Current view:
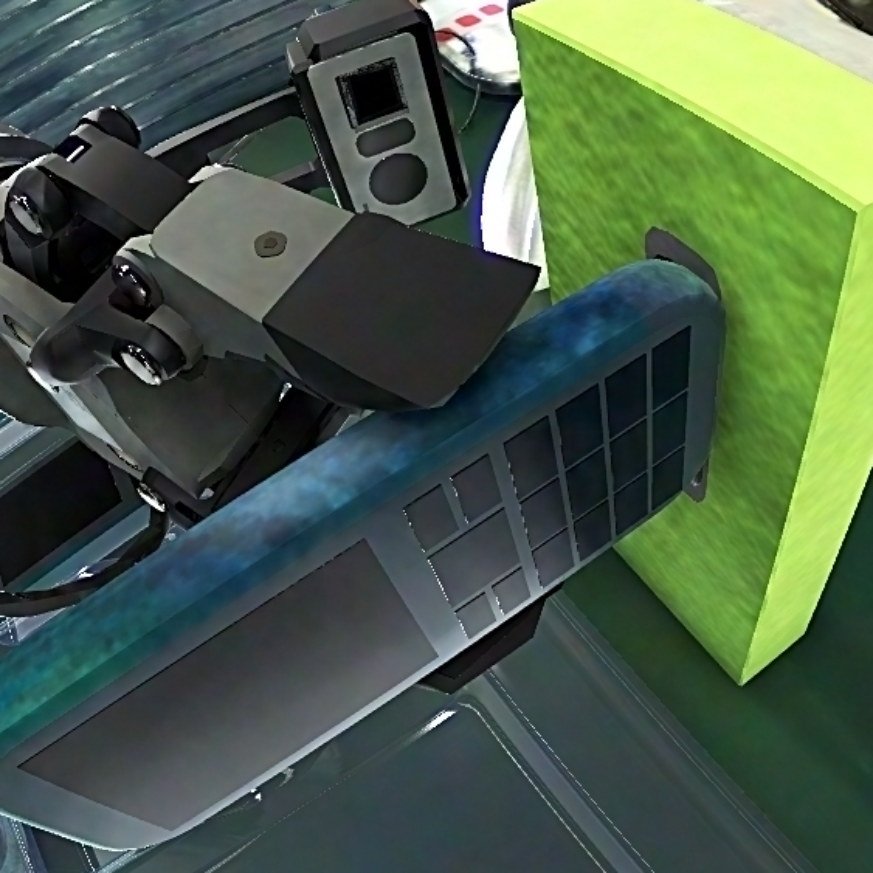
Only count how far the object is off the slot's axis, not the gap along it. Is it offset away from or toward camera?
Toward
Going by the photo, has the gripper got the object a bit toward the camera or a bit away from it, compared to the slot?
A bit toward the camera, 13.0 mm.
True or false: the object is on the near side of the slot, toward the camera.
True
